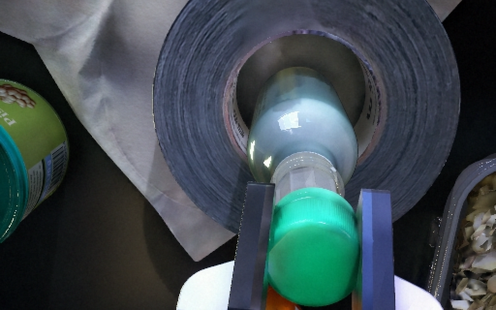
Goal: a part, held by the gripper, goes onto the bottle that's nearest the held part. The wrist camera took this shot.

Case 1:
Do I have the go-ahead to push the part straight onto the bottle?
No. Tilt the part's tail end 4° to the right and 3° toward the viewer, pivoting on its leading end. Shift the part 0.2 cm away from the viewer. Then push it straight on.
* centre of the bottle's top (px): [309, 215]
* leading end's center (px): [313, 227]
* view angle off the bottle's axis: 24°
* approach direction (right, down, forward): [0.06, -0.30, 0.95]
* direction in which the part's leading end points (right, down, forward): [0.12, -0.35, 0.93]
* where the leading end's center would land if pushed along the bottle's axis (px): [310, 209]
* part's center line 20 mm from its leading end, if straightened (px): [317, 261]
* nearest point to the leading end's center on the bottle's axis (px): [311, 234]
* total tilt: 4°
